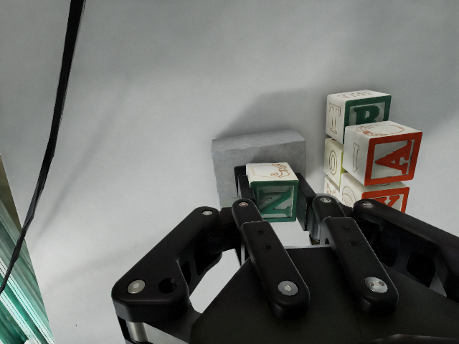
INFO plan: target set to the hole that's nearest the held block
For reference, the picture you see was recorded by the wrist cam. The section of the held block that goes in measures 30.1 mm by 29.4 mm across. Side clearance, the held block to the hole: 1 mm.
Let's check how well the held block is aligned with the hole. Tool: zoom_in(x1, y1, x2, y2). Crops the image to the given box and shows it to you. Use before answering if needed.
zoom_in(210, 110, 310, 210)
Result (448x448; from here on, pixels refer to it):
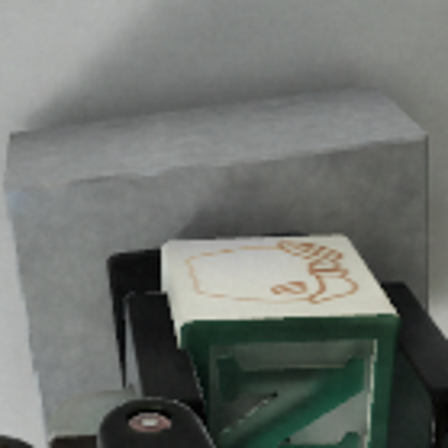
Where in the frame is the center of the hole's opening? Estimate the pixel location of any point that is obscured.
[213, 332]
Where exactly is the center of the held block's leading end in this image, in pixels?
[252, 321]
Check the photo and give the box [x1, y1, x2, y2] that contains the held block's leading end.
[160, 231, 348, 404]
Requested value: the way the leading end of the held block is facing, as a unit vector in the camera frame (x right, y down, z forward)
[-0.03, -0.40, 0.92]
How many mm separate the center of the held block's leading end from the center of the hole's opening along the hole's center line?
0.3 mm
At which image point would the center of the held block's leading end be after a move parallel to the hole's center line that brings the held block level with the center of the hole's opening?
[252, 320]
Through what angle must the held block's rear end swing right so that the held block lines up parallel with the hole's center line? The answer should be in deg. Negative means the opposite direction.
0
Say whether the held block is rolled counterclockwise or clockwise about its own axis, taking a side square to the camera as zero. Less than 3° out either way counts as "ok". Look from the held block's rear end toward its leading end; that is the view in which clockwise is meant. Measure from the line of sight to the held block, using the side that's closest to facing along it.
Clockwise
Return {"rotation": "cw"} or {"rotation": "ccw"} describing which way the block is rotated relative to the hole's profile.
{"rotation": "cw"}
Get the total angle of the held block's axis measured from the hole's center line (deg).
0°
